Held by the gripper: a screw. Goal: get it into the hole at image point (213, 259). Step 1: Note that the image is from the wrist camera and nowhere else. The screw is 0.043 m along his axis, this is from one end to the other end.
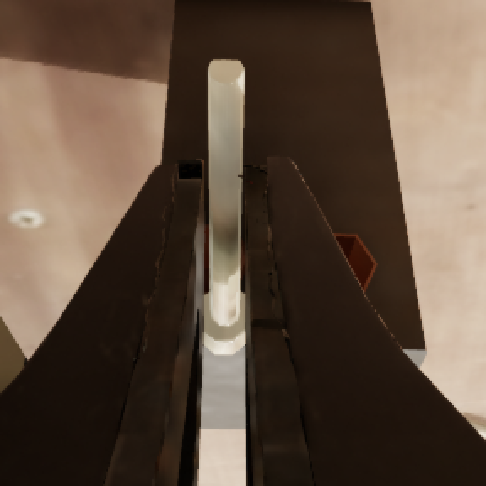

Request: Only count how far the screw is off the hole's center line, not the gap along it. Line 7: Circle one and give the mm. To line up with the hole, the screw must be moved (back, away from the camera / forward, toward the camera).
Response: Back, away from the camera, 8 mm

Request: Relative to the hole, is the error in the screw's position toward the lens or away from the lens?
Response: Toward the lens

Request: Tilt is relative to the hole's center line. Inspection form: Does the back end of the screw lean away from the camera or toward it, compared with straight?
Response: The back end leans 6° away from the camera.

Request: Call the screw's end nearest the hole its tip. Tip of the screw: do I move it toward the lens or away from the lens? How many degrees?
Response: Away from the lens, 6°

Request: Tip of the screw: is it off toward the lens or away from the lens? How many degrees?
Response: Toward the lens, 6°

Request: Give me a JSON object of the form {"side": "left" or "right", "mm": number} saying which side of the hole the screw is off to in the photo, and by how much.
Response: {"side": "right", "mm": 3}

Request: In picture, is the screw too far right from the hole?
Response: Yes

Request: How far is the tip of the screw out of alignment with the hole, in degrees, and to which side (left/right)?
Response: 5 degrees, right

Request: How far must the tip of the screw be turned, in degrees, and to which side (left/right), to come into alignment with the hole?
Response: 5 degrees, left
